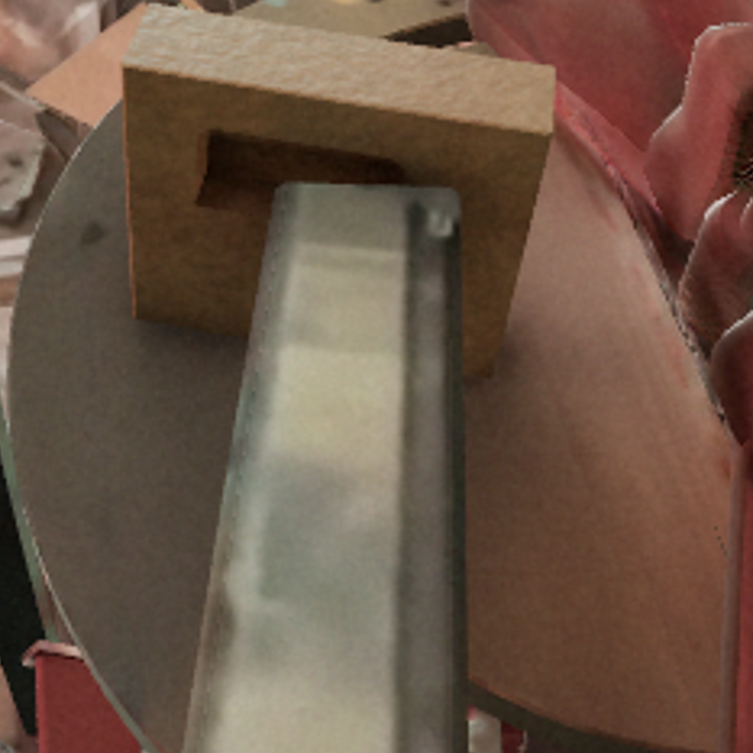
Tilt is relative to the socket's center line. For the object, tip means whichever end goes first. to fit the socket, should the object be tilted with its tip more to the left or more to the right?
right
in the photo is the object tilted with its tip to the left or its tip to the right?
left
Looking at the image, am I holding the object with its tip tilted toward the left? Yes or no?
Yes
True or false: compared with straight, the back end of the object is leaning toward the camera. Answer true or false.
true
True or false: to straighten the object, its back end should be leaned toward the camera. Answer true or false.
false
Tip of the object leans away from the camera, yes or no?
Yes
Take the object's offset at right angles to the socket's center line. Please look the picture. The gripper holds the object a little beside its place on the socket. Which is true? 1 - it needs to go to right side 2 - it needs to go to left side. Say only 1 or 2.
2
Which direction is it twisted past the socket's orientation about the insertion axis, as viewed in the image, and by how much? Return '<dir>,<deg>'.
counterclockwise,2
